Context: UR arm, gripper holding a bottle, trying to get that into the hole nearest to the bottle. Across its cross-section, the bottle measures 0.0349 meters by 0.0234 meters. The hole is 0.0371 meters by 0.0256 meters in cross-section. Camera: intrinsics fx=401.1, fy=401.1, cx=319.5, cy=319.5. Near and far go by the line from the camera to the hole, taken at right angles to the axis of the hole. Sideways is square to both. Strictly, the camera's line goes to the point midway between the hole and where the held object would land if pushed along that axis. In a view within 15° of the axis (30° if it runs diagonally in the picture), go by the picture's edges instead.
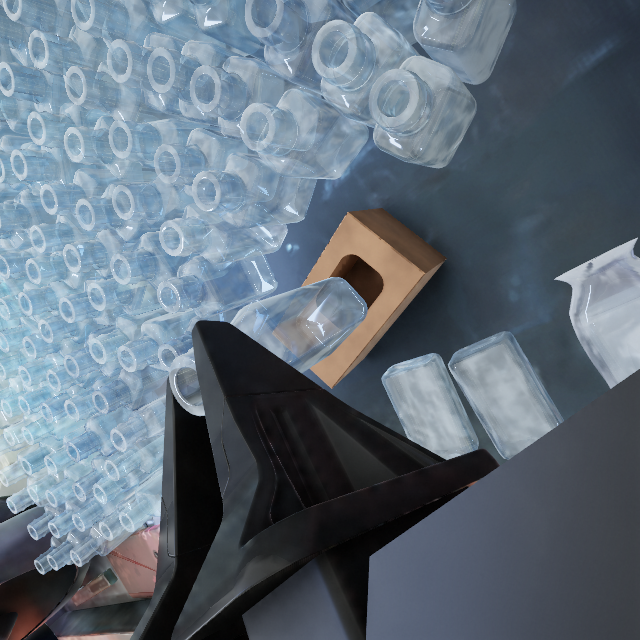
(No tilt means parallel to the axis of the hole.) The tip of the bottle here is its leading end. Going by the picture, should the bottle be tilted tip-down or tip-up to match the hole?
tip-up
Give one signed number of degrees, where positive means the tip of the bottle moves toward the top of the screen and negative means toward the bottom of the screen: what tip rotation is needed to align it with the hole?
2
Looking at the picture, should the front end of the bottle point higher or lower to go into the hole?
higher
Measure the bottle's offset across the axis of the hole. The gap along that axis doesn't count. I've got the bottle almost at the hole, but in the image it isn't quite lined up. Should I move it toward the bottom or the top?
top
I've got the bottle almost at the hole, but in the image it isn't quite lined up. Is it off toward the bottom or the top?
bottom
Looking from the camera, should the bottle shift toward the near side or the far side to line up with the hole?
Far side
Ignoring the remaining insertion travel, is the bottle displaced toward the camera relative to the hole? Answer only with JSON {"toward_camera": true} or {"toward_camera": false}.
{"toward_camera": true}
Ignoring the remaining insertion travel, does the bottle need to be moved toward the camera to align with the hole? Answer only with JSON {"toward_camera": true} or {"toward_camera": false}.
{"toward_camera": false}
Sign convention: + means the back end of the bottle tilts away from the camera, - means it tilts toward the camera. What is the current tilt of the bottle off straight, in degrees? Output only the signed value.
+2
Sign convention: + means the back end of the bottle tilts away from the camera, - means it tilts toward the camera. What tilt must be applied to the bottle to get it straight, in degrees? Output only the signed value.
-2
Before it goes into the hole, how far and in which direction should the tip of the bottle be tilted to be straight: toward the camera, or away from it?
2° away from the camera
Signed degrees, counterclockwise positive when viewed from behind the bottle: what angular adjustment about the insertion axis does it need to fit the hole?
+6
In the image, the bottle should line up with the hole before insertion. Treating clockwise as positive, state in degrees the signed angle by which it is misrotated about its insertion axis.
+6°
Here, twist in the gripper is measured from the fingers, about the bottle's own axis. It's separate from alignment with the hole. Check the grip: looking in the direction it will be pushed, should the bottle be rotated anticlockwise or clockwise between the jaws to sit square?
It should be rotated anticlockwise between the jaws.
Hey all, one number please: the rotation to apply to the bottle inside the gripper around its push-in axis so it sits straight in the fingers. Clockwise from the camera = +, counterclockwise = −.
-4°
